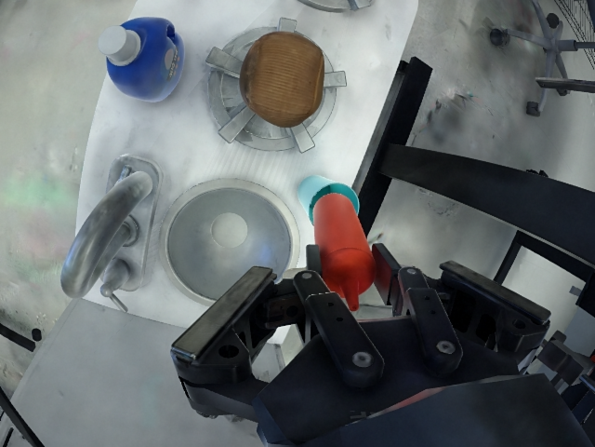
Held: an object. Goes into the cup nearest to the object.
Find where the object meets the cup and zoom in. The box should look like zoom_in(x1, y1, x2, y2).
zoom_in(270, 130, 490, 350)
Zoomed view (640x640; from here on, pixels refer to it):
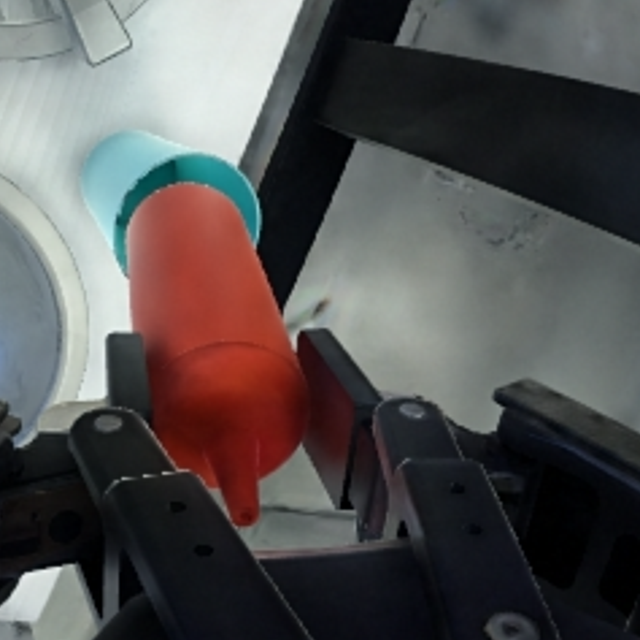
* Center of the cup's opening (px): (189, 230)
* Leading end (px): (185, 237)
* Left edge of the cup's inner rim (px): (116, 235)
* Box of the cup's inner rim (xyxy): [116, 156, 257, 300]
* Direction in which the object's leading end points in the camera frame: [0.02, -0.46, 0.89]
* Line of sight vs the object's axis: 26 deg
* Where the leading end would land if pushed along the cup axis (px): (164, 218)
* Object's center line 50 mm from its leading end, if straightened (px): (258, 302)

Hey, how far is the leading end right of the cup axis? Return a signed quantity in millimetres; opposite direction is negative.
-8.2

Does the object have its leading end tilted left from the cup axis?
No

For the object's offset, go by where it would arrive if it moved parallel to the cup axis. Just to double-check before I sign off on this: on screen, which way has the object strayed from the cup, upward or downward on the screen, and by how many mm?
Upward, 4.3 mm

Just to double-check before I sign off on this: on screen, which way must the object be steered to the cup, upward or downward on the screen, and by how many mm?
Downward, 4.3 mm

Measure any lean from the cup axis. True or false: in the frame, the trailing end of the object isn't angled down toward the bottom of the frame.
False

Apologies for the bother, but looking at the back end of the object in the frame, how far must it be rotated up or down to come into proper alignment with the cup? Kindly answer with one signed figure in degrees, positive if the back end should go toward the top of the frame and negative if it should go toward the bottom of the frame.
+7°
